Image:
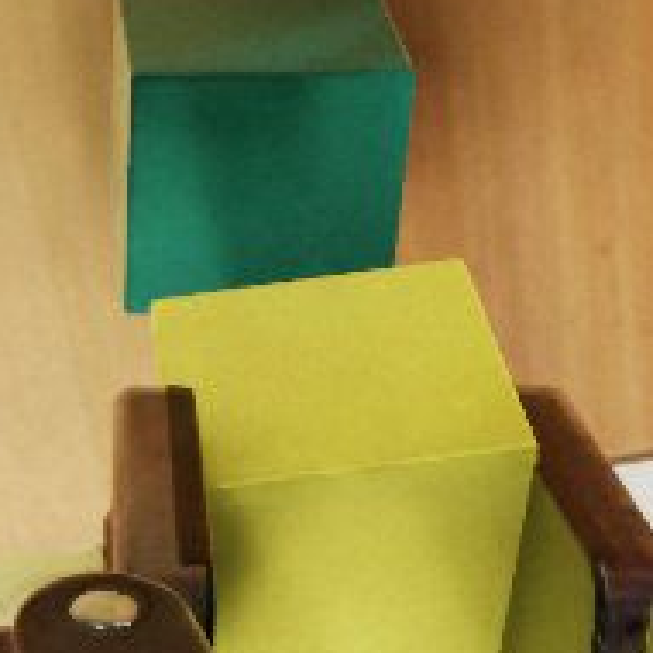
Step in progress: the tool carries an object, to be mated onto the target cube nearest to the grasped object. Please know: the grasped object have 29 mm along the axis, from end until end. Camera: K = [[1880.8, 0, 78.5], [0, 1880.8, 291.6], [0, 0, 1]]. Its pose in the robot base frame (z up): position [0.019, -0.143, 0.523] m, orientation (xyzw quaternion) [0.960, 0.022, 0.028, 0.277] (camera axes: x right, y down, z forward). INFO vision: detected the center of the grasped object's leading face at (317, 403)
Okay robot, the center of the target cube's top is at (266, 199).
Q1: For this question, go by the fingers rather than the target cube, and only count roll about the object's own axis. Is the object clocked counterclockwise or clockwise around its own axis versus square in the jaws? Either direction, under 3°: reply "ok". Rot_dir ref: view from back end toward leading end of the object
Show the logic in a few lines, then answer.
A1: Across its leading end, its midline runs from (167, 423) to (468, 383)
Square in the fingers, that would run from (166, 403) to (467, 402)
So it's rolled about 9° counterclockwise
Answer: Counterclockwise
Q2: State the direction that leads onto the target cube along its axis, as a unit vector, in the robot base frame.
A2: [0.00, 0.00, -1.00]
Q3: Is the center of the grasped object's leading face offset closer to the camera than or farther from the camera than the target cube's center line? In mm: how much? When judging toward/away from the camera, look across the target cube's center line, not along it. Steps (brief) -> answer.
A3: Leading end at (317, 403), target cube at (266, 199)
Gap along the axis ≈ 26.7 mm
Pushed straight on, it lands at (280, 258)
Its miss has a component of 60.6 px farther from the camera
Scale that way ≈ 8.01 px/mm
Offset = 60.6 / 8.01 = 7.6 mm
Answer: 7.6 mm farther
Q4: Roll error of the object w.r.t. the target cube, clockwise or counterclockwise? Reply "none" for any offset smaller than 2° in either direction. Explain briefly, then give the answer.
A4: Across its leading end, its midline runs from (167, 423) to (468, 383)
Matched to the target cube, that would run from (166, 404) to (467, 401)
So it's rolled about 9° counterclockwise
Answer: Counterclockwise
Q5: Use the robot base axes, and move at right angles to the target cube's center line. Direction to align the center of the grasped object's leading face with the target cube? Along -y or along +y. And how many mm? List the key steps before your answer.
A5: Move right ≈ 0.0 mm, along [0.95, 0.32, 0.00]
Move farther from the camera ≈ -7.6 mm, along [0.32, -0.95, 0.00]
y: 0.0 × 0.32 + -7.6 × -0.95 = 7.2 mm
Answer: 7.2 mm +y
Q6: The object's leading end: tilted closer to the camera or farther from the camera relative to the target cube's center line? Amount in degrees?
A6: 1° farther
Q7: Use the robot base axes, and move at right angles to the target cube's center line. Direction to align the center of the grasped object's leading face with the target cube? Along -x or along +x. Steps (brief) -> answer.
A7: Move right ≈ 0.0 mm, along [0.95, 0.32, 0.00]
Move farther from the camera ≈ -7.6 mm, along [0.32, -0.95, 0.00]
x: 0.0 × 0.95 + -7.6 × 0.32 = -2.4 mm
Answer: -x
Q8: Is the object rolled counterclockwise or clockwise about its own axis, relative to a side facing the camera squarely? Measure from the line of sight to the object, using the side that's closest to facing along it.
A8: Clockwise
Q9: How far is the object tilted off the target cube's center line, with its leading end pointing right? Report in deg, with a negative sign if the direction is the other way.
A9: 0
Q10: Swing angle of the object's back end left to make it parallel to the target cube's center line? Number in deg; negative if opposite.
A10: 0
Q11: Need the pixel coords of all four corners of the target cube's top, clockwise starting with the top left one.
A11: (129, 73), (419, 71), (391, 315), (123, 318)
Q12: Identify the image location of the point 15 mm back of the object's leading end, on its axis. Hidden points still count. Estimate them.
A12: (340, 500)
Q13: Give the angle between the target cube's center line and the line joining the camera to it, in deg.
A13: 30
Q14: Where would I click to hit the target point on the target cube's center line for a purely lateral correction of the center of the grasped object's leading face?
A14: (301, 340)
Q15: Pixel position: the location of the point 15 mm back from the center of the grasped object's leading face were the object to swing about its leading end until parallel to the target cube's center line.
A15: (342, 501)
